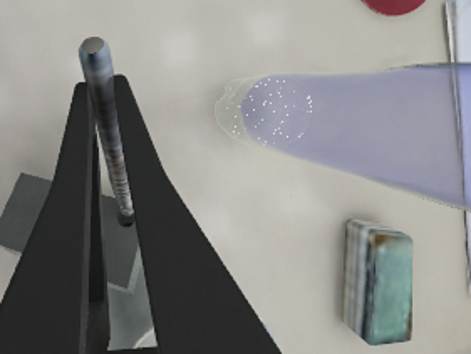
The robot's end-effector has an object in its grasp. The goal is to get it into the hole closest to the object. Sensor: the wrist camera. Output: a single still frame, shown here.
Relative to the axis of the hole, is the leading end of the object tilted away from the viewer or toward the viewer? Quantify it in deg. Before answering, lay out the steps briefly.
If it were straight, the object would be seen about 17° from end-on
It's seen about 19° from end-on
Its tail end leans 19 - 17 = 2° away from the viewer, so its leading end points toward the viewer
Answer: 2° toward
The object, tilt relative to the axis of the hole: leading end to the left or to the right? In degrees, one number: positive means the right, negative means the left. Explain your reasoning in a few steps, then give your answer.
Leading end at (127, 209)
50 mm back along its center line: (119, 171)
If it were straight, that would be at (118, 176)
The difference has a component of 2.0 px to the right
At about 2.26 px/mm, that's 2.0 / 2.26 = 0.9 mm
Its tail end leans asin(0.9 / 50) = 1° that way, so its leading end points to the left
Answer: -1
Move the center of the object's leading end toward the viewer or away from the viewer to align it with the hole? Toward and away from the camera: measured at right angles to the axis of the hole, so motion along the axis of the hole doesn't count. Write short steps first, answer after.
Leading end at (127, 209), hole at (126, 218)
Gap along the axis ≈ 11.4 mm
Pushed straight in, it lands at (128, 214)
Its miss has a component of 2.6 px away from the viewer
Scale that way ≈ 1.71 px/mm
Offset = 2.6 / 1.71 = 1.5 mm
Answer: Toward
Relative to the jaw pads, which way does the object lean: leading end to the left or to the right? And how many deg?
1° right
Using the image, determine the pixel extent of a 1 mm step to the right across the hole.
1.7
